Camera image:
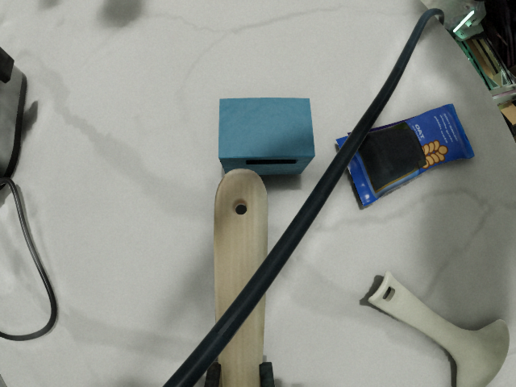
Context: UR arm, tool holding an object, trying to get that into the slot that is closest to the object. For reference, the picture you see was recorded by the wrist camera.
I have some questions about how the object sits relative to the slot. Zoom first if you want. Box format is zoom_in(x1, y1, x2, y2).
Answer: zoom_in(120, 80, 350, 310)
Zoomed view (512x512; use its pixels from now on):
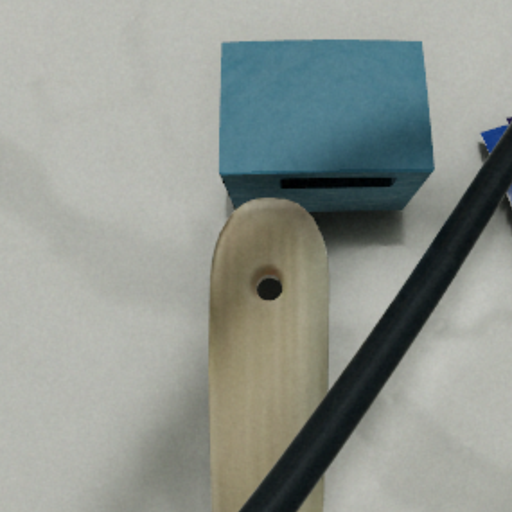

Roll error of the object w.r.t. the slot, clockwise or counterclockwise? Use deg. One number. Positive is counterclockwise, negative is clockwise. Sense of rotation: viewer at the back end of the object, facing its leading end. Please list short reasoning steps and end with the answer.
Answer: Across its leading end, its midline runs from (245, 199) to (299, 201)
Matched to the slot, that would run from (245, 199) to (299, 200)
So it's rolled about 2° clockwise
=> -2

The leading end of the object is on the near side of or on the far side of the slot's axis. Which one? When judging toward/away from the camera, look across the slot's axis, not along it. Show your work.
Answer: Leading end at (272, 200), slot at (337, 182)
Gap along the axis ≈ 5.1 mm
Pushed straight in, it lands at (272, 179)
Its miss has a component of 5.3 px to the near side
Scale that way ≈ 1.12 px/mm
Offset = 5.3 / 1.12 = 4.7 mm
=> near side

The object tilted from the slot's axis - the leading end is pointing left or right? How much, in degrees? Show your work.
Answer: Leading end at (272, 200)
50 mm back along its center line: (265, 412)
If it were straight, that would be at (276, 413)
The difference has a component of 11.7 px left
At about 4.32 px/mm, that's 11.7 / 4.32 = 2.7 mm
Its back end leans asin(2.7 / 50) = 3° that way, so its leading end points right
=> 3° right
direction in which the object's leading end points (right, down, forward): [0.03, -0.99, 0.14]
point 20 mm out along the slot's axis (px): (340, 262)
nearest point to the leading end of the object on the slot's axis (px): (338, 203)
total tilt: 3°
